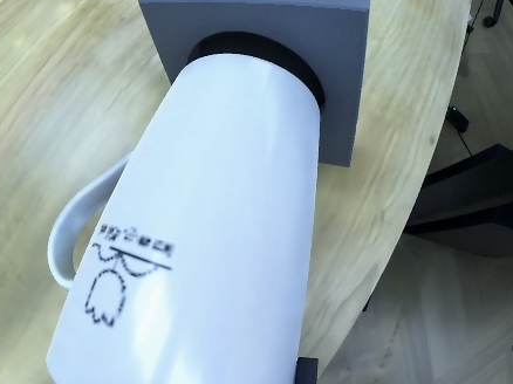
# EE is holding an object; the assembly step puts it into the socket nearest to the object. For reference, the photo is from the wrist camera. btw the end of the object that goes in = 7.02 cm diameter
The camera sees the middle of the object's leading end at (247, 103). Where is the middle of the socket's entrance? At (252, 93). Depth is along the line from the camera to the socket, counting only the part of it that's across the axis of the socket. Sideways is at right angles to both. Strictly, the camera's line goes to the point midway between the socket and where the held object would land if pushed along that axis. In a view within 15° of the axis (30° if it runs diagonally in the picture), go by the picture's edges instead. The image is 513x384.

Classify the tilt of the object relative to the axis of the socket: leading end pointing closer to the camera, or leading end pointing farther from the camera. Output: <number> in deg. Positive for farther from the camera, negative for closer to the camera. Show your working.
Leading end at (247, 103)
50 mm back along its center line: (216, 204)
If it were straight, that would be at (202, 196)
The difference has a component of 2.4 px farther from the camera
At about 0.84 px/mm, that's 2.4 / 0.84 = 2.9 mm
Its tail end leans asin(2.9 / 50) = 3° that way, so its leading end points closer to the camera
=> -3
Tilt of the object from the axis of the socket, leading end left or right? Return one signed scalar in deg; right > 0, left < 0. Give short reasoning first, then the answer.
Leading end at (247, 103)
50 mm back along its center line: (216, 204)
If it were straight, that would be at (202, 196)
The difference has a component of 16.4 px right
At about 2.6 px/mm, that's 16.4 / 2.6 = 6.3 mm
Its tail end leans asin(6.3 / 50) = 7° that way, so its leading end points left
=> -7
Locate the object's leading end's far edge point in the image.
(231, 134)
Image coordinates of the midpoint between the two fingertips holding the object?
(283, 361)
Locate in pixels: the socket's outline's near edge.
(277, 41)
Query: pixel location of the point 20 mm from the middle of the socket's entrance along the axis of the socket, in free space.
(237, 124)
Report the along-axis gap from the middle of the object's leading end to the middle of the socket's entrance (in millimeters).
7.0 mm
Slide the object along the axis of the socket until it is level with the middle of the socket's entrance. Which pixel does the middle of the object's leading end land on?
(252, 93)
